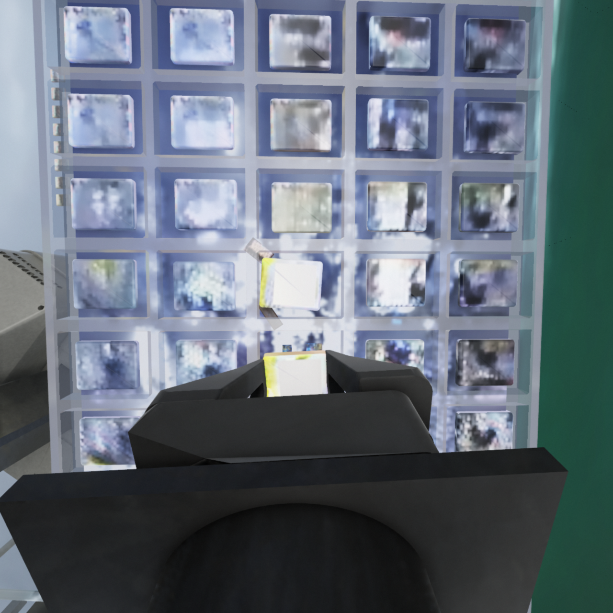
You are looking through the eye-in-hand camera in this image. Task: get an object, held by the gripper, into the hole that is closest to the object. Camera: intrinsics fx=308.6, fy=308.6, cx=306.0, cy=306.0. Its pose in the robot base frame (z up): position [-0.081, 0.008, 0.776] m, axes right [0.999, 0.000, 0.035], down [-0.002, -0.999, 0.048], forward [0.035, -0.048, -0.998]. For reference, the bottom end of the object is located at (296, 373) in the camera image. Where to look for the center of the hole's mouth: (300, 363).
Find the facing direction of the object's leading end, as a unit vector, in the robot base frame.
[0.00, 0.27, -0.96]

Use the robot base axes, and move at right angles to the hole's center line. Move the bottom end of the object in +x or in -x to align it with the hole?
+x

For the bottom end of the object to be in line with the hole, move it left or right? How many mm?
right, 2 mm

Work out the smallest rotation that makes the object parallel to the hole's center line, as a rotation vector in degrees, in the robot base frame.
[-16, 0, 0]

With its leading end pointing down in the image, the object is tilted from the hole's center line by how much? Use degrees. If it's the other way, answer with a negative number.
-15.7

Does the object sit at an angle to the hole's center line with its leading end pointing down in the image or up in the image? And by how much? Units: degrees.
up, 15.7°

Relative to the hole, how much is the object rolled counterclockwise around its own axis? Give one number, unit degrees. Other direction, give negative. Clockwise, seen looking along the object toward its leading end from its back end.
2.7

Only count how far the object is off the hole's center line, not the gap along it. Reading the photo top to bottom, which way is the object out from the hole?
Toward the bottom

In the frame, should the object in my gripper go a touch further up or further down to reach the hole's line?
up

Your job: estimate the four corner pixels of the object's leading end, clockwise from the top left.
(263, 352), (326, 349), (327, 393), (267, 396)

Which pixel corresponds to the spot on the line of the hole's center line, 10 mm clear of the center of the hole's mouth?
(300, 368)

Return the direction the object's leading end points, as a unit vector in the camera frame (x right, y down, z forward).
[-0.03, -0.32, 0.95]

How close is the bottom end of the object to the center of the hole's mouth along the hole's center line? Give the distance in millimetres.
Hard to tell when looking along the axis: about 0 to 8 mm. A side view would help.

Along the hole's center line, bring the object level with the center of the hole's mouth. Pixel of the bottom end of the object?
(296, 371)

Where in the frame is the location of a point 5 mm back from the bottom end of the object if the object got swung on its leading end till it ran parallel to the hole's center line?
(296, 375)

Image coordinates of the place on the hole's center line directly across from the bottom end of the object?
(300, 365)

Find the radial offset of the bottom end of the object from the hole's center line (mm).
5 mm
